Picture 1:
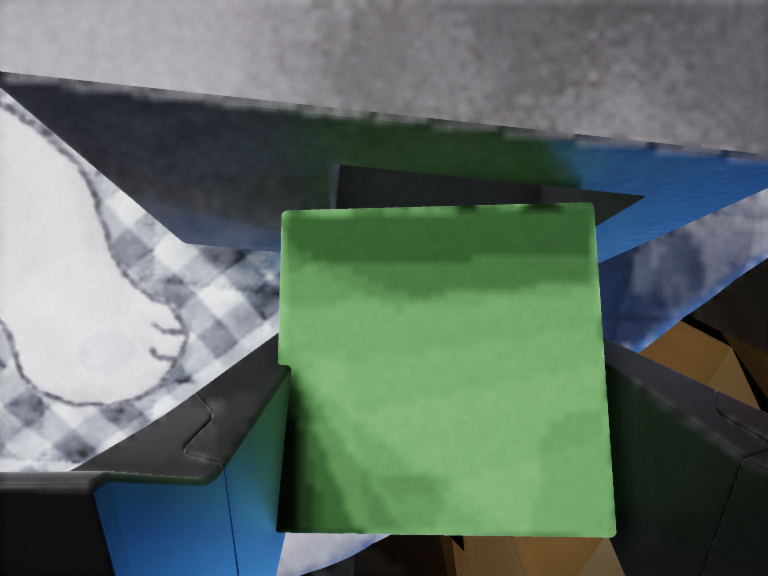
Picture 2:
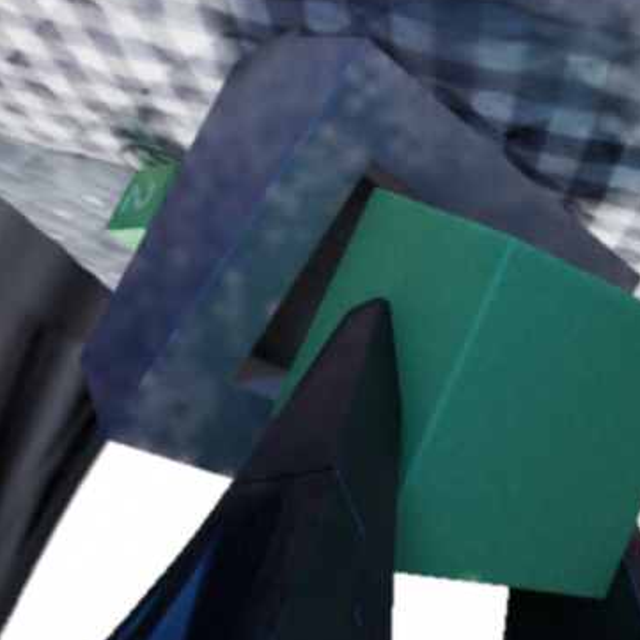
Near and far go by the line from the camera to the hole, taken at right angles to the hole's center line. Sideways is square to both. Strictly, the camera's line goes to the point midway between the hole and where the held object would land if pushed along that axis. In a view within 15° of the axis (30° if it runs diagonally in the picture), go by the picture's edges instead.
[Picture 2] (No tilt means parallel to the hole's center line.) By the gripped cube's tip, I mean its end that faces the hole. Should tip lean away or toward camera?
toward
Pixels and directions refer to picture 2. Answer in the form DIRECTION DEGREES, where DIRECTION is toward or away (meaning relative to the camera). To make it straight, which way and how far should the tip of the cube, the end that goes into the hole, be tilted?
toward 5
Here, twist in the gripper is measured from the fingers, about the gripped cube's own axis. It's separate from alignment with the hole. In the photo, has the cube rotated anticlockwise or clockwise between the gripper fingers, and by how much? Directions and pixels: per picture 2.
It has rotated 6° anticlockwise between the fingers.
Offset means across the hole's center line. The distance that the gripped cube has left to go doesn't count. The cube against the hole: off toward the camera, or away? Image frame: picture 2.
away
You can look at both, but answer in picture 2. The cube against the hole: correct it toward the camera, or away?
toward the camera
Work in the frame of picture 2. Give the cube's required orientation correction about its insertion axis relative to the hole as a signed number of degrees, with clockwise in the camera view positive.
8°
